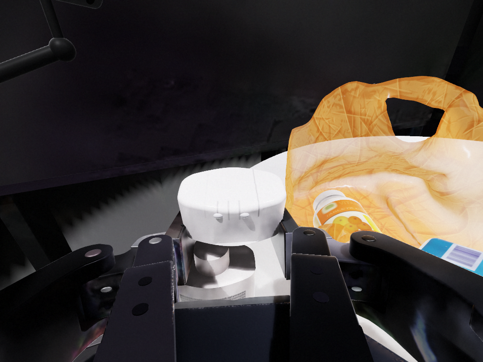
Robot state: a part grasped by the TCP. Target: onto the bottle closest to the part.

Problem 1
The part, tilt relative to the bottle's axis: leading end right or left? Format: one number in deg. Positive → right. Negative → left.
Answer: 0

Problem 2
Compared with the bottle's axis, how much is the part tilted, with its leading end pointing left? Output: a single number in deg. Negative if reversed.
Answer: 0

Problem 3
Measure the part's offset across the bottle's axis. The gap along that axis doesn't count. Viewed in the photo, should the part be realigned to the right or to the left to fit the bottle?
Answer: Left

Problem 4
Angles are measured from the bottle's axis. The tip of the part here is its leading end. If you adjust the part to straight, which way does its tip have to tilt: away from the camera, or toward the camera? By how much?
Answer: Toward the camera, 5 degrees

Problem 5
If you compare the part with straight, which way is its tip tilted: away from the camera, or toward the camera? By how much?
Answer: Away from the camera, 5 degrees

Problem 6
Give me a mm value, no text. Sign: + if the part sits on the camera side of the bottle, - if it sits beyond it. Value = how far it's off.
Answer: -1

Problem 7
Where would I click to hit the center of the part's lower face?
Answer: [233, 220]

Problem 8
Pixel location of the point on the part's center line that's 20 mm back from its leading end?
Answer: [232, 187]

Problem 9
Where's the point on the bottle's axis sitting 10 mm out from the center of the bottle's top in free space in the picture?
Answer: [209, 231]

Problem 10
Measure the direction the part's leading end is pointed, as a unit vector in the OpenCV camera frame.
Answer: [0.00, 0.81, 0.58]

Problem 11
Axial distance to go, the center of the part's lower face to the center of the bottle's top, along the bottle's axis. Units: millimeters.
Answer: 15 mm

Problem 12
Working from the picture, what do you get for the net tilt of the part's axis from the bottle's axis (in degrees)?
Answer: 5°
